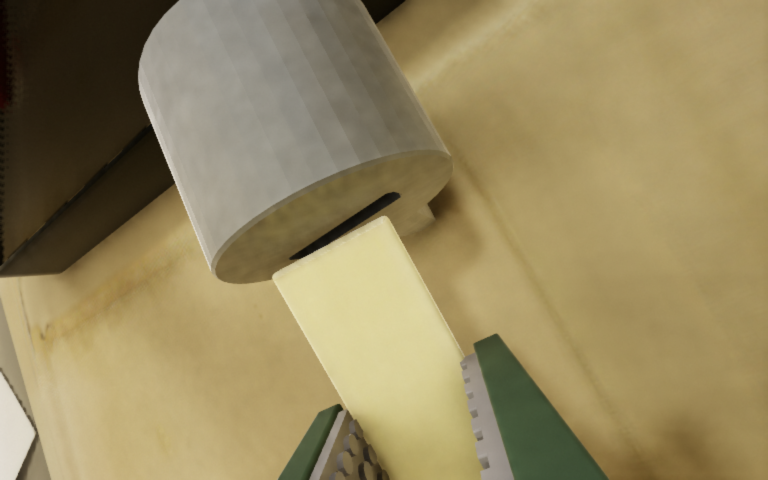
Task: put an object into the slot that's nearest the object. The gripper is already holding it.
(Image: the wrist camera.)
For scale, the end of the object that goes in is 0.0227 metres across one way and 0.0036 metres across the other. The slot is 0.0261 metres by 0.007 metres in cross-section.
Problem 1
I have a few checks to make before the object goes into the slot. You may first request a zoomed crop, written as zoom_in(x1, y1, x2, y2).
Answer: zoom_in(80, 30, 530, 480)
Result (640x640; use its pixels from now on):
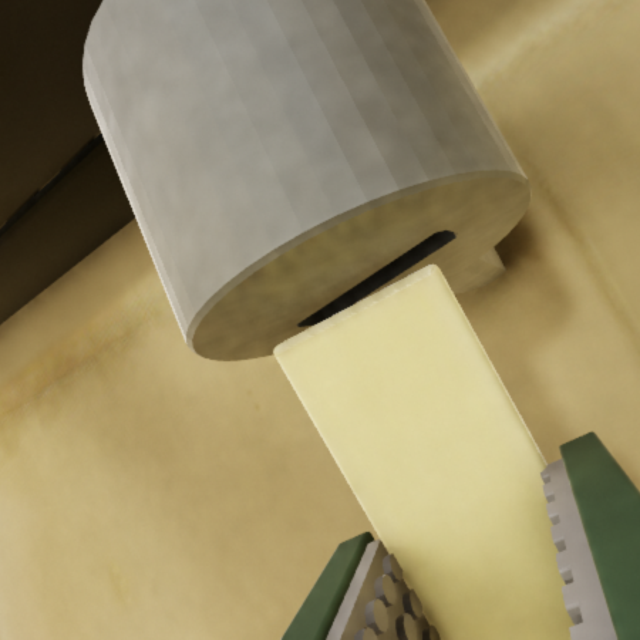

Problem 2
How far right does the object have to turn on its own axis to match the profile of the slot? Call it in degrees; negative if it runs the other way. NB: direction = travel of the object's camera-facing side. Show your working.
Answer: Across its leading end, its midline runs from (274, 346) to (434, 260)
Matched to the slot, that would run from (284, 340) to (429, 263)
So it's rolled about 14° right
So: -14

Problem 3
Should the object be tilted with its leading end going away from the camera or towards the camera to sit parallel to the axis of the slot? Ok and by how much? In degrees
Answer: 15° away

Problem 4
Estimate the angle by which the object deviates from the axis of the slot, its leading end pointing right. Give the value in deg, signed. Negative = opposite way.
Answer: -3

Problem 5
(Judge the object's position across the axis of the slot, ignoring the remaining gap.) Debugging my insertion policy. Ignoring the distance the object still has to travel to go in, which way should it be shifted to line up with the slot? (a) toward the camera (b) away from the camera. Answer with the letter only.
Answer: b

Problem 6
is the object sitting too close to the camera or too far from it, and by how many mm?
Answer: too close to the camera, 7.5 mm

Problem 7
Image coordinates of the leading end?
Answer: (351, 304)

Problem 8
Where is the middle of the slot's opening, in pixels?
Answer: (374, 282)

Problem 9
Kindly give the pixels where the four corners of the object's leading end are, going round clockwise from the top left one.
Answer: (268, 350), (280, 343), (435, 259), (432, 261)

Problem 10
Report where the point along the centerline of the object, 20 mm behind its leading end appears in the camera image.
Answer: (431, 447)

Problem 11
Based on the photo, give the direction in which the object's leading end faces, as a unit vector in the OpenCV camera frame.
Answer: [-0.48, -0.88, -0.08]

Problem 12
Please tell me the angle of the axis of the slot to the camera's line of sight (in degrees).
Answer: 75

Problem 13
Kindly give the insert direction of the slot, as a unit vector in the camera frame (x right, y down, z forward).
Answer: [-0.45, -0.88, 0.18]

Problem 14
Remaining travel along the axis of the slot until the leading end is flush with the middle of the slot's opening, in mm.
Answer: 3.3 mm

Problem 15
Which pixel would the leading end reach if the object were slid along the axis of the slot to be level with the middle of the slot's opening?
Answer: (340, 280)
